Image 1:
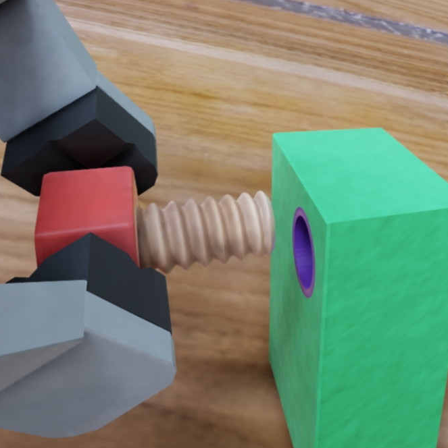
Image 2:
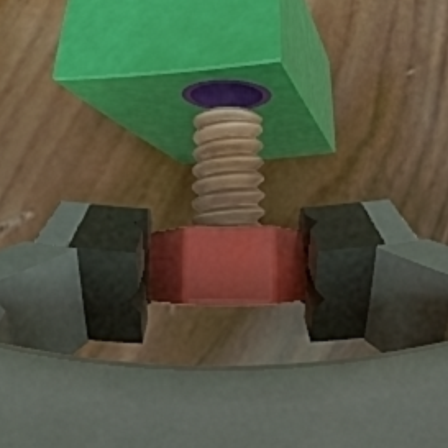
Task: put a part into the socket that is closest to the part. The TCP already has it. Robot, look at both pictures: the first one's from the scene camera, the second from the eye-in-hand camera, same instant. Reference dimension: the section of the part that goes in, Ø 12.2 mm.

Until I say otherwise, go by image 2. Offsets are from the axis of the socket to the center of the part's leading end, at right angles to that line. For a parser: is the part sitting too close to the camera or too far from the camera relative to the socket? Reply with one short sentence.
It is too close to the camera.
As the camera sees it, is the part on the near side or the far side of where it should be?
the near side
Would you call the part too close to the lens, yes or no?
Yes
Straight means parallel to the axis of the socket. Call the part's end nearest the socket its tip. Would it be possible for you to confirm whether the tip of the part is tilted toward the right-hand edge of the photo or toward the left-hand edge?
It is tilted toward the left-hand edge.
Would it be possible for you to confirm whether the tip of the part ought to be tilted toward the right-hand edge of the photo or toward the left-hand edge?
It ought to be tilted toward the right-hand edge.
